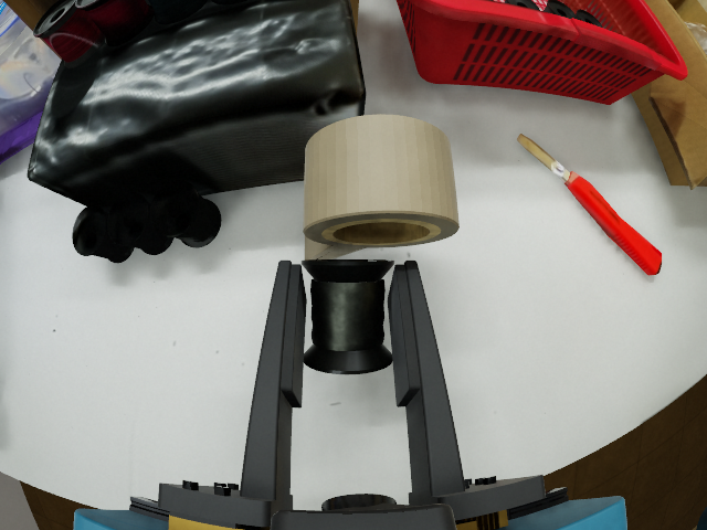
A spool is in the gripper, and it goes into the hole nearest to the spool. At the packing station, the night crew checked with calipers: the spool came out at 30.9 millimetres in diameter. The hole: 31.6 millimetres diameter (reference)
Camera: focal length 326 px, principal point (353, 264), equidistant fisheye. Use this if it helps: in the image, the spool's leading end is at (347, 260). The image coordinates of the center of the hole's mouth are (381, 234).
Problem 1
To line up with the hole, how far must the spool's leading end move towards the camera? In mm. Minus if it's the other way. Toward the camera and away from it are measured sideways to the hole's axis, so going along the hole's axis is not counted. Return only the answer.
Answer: 3.2
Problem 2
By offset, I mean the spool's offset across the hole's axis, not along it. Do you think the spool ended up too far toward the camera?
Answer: No
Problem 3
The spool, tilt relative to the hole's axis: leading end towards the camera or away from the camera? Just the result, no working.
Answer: towards
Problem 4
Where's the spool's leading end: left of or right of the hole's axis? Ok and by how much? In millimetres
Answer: left, 11.3 mm
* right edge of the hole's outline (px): (429, 233)
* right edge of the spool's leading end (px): (394, 260)
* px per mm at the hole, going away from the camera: 0.7
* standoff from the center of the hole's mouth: 7.8 mm
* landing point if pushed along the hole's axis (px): (347, 237)
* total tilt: 9°
